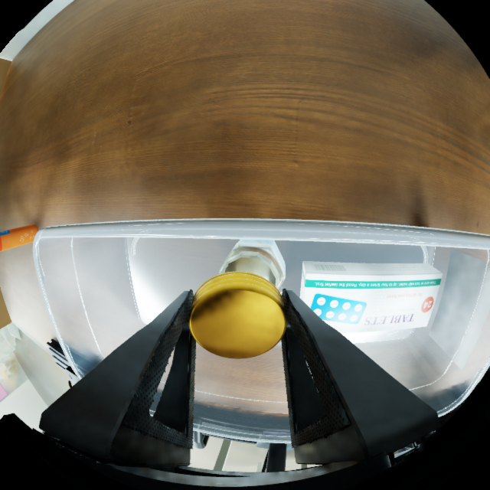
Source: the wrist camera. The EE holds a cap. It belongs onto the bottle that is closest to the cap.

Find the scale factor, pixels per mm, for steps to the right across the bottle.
1.7
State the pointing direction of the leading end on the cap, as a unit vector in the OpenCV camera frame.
[-0.03, -0.35, 0.94]
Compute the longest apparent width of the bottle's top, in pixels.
60
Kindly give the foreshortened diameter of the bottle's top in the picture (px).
54
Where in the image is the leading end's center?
[237, 311]
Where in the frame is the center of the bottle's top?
[248, 283]
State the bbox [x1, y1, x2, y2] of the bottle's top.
[219, 254, 278, 309]
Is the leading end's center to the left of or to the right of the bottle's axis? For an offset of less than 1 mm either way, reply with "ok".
ok
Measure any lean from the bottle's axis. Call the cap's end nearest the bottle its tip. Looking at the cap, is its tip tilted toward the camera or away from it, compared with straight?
toward
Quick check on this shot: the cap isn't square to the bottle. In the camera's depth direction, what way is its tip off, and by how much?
Toward the camera, 4°
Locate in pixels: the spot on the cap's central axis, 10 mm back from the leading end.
[237, 326]
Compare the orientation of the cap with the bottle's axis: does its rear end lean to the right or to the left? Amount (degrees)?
13° right
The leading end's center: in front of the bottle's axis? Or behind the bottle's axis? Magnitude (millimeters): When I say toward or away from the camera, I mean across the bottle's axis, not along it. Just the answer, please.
0 mm
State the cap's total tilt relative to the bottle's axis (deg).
13
